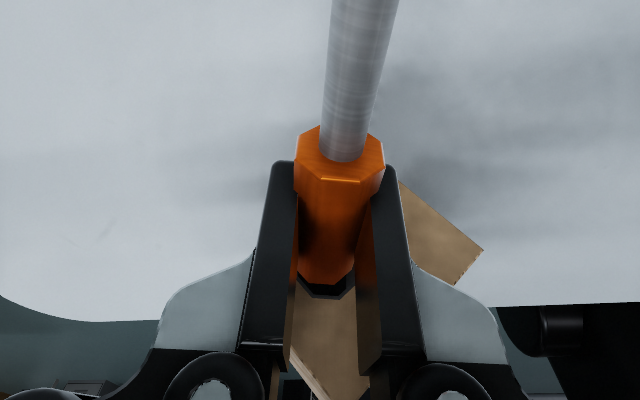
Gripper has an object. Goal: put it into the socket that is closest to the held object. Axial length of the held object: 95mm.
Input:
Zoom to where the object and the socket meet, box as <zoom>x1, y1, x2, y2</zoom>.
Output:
<zoom>150, 40, 440, 330</zoom>
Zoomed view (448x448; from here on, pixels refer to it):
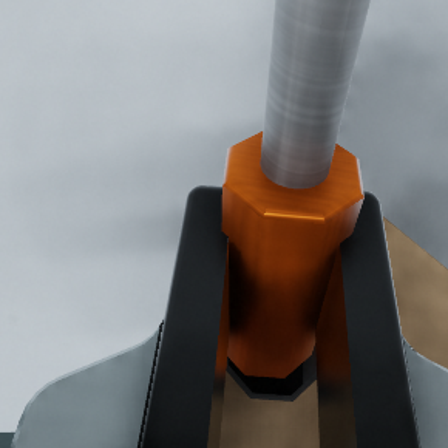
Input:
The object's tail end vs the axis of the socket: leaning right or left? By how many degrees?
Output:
left, 2 degrees
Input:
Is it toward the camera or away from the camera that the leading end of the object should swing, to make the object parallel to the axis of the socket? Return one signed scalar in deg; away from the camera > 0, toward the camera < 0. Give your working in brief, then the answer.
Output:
Leading end at (266, 337)
50 mm back along its center line: (307, 86)
If it were straight, that would be at (317, 123)
The difference has a component of 37.2 px away from the camera
At about 6.87 px/mm, that's 37.2 / 6.87 = 5.4 mm
Its tail end leans asin(5.4 / 50) = 6° that way, so its leading end points toward the camera
Answer: +6
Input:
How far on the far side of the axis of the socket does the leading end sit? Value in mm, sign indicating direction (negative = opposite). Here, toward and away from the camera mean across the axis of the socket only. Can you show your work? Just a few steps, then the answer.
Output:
Leading end at (266, 337), socket at (273, 350)
Gap along the axis ≈ 9.9 mm
Pushed straight in, it lands at (261, 356)
Its miss has a component of 9.4 px toward the camera
Scale that way ≈ 4.78 px/mm
Offset = 9.4 / 4.78 = 2.0 mm
Answer: -2.0
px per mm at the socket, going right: 5.0
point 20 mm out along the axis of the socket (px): (286, 306)
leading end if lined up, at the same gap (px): (279, 330)
